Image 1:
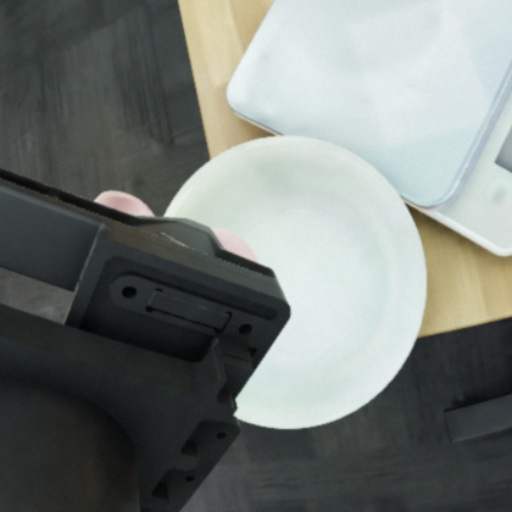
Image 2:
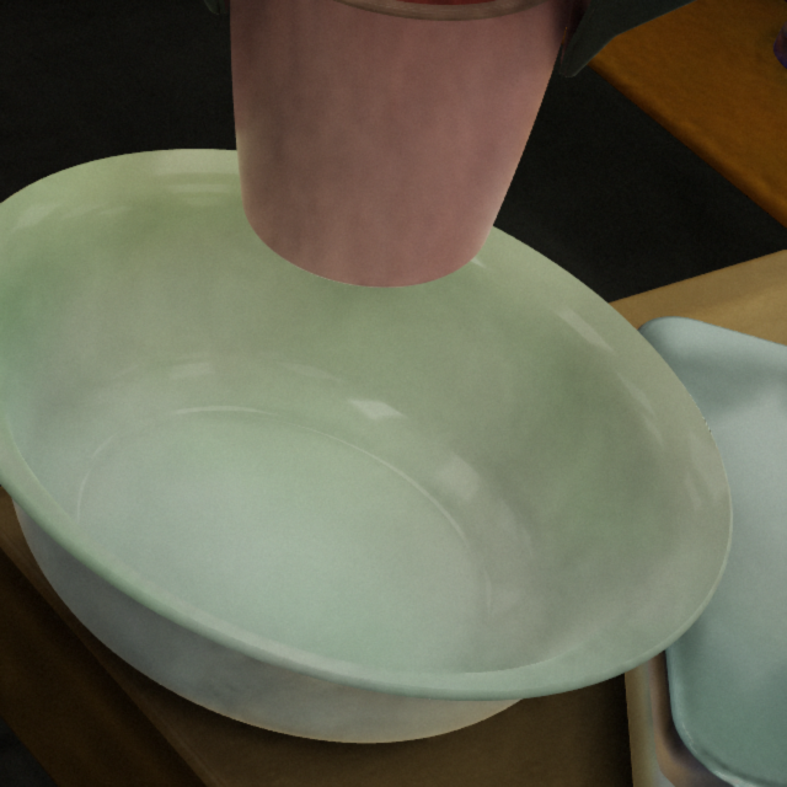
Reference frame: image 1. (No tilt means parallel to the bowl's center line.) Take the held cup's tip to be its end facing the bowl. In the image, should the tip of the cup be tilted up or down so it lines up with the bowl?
down

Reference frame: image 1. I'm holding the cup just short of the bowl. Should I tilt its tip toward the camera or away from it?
Away from the camera.

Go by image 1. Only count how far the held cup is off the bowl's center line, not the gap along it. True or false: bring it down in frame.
True

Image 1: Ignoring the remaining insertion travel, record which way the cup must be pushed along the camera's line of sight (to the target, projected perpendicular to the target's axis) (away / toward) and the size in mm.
Toward, 19.1 mm

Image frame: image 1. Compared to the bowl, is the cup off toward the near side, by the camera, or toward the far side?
Toward the far side, 19.1 mm.
